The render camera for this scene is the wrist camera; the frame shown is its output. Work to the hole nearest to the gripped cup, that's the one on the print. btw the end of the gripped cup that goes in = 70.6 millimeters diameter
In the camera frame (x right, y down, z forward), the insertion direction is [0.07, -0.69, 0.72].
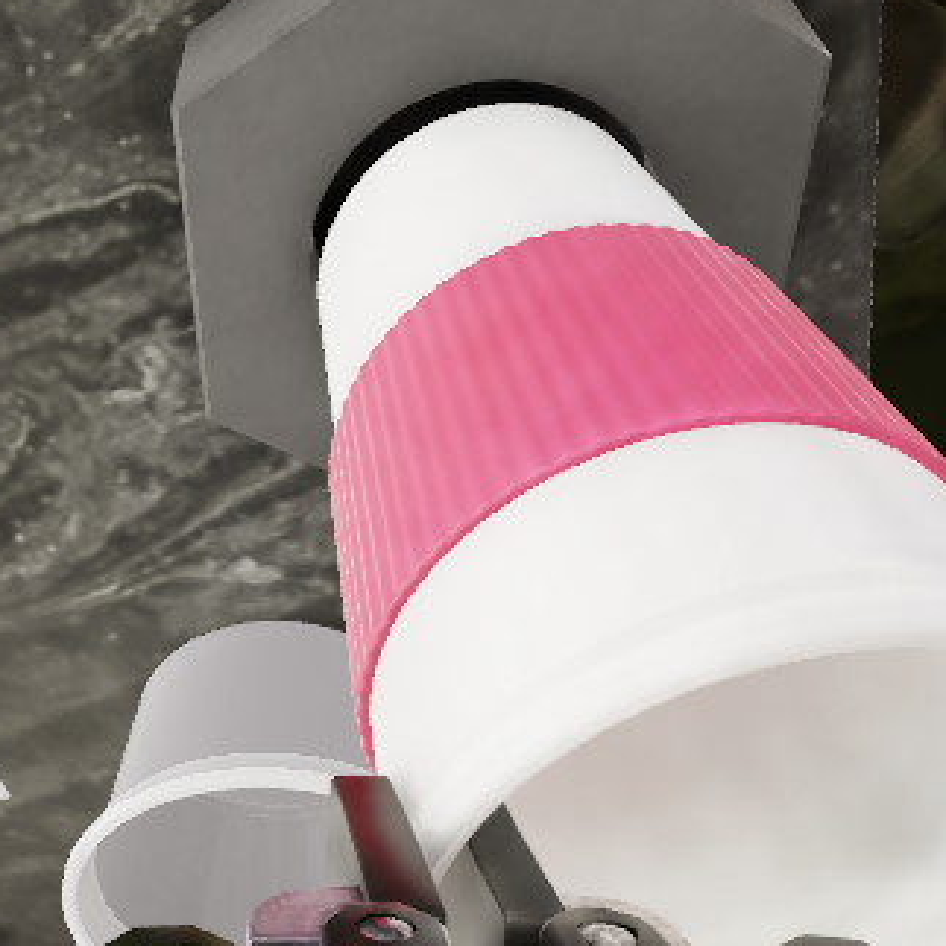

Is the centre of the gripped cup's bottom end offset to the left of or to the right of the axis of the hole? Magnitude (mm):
Left, 0.4 mm
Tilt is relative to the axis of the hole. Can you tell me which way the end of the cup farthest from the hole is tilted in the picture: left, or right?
Right
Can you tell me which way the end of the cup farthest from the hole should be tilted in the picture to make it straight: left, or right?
Left
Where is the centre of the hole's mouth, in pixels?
(483, 259)
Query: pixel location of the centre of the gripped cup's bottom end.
(483, 269)
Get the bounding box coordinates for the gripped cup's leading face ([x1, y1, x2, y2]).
[318, 100, 650, 412]
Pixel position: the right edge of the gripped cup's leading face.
(650, 220)
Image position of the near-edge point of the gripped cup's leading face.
(458, 109)
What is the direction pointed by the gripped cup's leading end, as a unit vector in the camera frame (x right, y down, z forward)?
[-0.06, -0.69, 0.72]
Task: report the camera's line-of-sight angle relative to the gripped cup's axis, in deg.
30.4 degrees
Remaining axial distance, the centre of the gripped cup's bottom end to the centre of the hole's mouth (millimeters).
4.6 mm
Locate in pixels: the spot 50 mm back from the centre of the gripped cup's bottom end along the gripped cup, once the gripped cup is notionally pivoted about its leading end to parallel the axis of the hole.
(504, 404)
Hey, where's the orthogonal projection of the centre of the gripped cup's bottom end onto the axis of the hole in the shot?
(485, 270)
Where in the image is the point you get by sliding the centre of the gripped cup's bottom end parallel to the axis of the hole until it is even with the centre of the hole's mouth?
(481, 259)
